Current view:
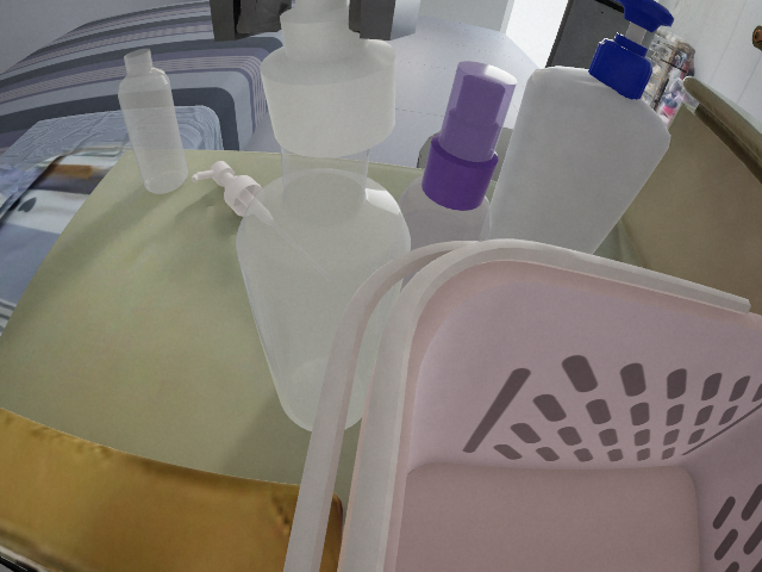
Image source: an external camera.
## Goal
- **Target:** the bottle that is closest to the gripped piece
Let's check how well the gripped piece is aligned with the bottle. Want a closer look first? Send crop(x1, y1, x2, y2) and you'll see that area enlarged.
crop(140, 0, 520, 380)
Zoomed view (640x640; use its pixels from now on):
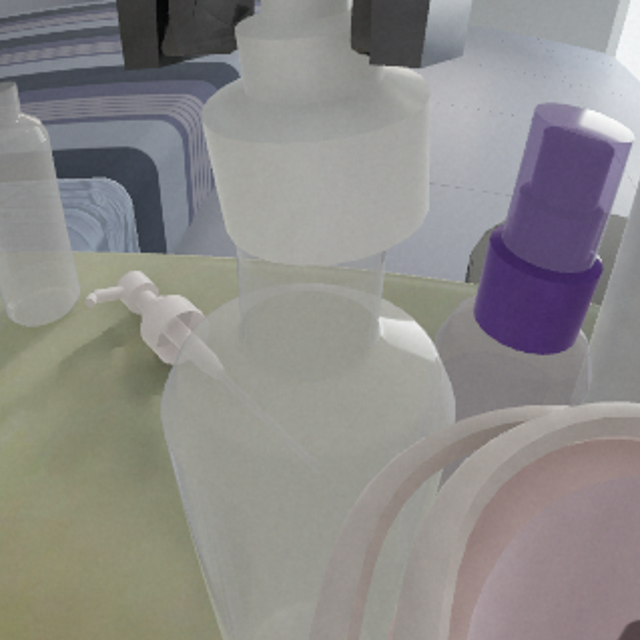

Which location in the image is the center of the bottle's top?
[309, 328]

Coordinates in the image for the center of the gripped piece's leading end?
[326, 207]

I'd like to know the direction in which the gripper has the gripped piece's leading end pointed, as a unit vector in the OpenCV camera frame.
[-0.01, 0.56, 0.83]

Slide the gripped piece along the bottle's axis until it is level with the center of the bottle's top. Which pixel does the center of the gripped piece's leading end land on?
[320, 323]

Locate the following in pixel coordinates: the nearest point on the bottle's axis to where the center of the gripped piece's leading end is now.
[312, 211]

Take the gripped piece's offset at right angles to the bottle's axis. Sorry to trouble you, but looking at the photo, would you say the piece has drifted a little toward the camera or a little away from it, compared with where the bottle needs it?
away

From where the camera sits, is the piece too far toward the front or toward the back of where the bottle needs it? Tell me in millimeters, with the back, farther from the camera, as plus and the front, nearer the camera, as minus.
+1 mm

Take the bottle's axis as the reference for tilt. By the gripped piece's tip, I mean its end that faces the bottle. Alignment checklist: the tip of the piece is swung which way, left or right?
right

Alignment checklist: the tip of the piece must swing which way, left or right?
left

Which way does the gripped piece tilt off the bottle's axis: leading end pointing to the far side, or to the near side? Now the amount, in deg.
far side, 3°
